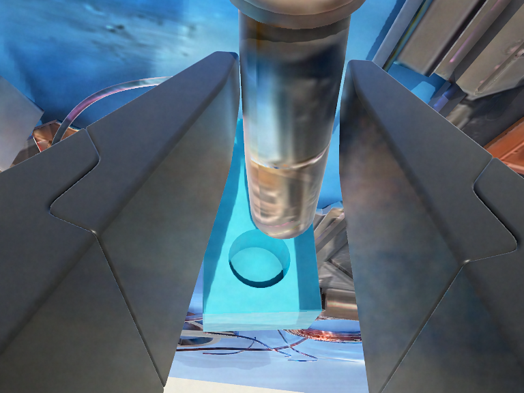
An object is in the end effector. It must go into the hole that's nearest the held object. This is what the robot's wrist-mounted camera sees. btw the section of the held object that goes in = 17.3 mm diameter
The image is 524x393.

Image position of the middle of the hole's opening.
[259, 257]
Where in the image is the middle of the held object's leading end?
[282, 211]
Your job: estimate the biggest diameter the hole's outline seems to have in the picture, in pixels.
62 px
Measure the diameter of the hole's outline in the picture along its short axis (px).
58 px
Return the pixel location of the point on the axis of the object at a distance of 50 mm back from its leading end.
[289, 101]
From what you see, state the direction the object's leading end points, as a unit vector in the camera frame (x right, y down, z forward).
[0.01, 0.42, 0.91]
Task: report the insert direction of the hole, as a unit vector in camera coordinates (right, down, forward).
[-0.10, 0.46, 0.89]
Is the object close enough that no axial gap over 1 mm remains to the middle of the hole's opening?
No
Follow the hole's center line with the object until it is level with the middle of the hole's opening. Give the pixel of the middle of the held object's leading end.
[270, 250]
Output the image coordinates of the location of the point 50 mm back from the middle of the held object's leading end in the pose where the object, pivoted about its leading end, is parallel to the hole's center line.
[320, 91]
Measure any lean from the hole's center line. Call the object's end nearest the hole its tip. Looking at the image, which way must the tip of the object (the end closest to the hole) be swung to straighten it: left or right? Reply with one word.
left
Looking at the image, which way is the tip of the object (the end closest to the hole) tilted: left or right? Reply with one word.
right
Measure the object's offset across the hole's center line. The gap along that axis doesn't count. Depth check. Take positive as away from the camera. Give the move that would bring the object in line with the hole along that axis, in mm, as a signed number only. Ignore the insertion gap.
-3
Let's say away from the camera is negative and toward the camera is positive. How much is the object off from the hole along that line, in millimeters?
-3 mm
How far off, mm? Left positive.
-3 mm
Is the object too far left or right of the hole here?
right
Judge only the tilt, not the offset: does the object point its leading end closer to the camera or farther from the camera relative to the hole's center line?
Farther
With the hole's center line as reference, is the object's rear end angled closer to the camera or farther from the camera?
Closer
